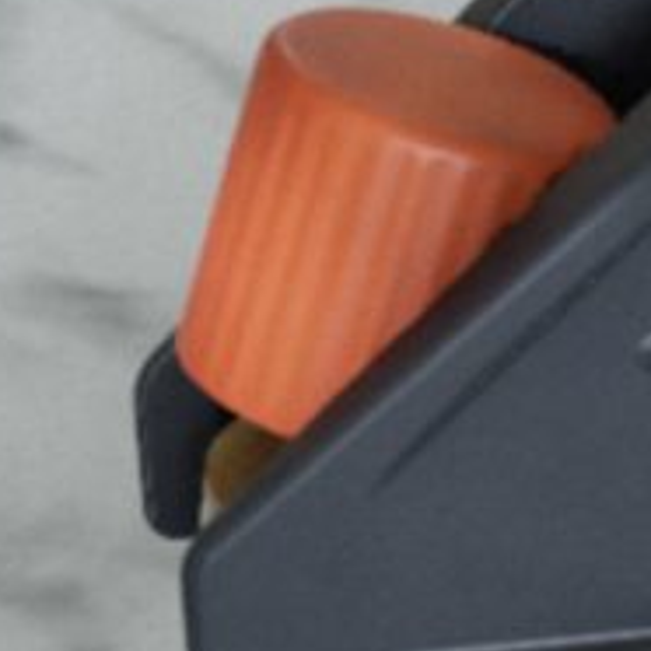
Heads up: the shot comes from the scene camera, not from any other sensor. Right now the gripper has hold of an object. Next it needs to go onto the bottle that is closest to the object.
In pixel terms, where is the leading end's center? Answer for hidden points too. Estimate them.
[356, 388]
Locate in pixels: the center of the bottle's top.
[366, 473]
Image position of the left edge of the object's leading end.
[174, 343]
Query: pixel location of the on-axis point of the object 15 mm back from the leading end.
[417, 176]
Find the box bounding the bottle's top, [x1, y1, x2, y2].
[205, 390, 525, 561]
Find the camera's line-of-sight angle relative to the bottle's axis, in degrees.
58 degrees
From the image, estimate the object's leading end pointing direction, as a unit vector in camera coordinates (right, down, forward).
[-0.29, 0.90, 0.34]
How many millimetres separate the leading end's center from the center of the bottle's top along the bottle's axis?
5.0 mm
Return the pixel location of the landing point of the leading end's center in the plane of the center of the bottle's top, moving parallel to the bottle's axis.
[352, 455]
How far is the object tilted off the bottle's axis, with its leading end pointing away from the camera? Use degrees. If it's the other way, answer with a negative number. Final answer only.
-9
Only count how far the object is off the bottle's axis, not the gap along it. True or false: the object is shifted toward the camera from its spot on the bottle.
False
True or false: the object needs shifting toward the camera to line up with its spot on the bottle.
True
